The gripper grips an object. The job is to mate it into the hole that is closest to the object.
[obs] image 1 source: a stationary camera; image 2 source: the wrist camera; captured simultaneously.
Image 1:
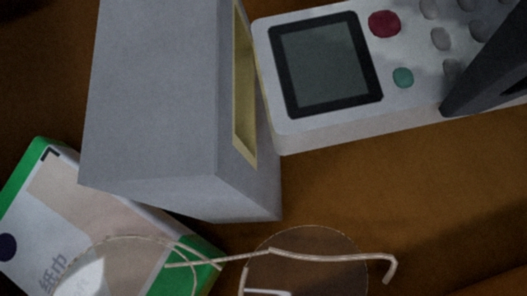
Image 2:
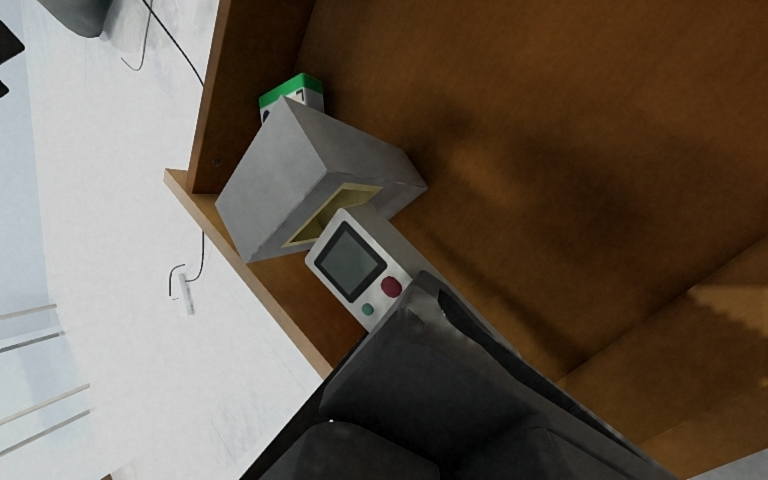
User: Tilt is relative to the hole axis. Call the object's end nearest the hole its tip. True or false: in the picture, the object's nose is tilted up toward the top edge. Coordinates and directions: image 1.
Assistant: False
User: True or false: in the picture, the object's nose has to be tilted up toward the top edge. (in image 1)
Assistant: True
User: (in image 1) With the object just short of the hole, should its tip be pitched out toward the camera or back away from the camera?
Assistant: Back away from the camera
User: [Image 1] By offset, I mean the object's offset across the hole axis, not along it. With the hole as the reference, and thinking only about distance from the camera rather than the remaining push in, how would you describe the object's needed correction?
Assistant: Further from the camera
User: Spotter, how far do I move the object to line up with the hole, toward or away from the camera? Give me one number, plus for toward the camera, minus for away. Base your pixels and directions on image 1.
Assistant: -1 mm
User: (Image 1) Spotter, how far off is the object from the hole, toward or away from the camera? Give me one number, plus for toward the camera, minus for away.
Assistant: +1 mm
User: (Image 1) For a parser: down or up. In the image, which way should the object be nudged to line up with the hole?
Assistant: up
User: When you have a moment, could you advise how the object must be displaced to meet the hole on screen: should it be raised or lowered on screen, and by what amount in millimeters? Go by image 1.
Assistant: Raised, 3 mm
